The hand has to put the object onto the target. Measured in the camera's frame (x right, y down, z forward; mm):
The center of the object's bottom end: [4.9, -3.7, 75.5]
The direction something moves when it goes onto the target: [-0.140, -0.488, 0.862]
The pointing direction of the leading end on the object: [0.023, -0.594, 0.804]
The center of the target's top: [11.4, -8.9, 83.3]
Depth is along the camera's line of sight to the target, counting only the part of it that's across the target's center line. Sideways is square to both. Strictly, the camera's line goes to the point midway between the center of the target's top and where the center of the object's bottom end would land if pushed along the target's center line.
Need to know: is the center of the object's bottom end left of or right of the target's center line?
Left
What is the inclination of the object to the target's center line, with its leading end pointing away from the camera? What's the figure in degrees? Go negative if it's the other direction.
-2
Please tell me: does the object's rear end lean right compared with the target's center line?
No
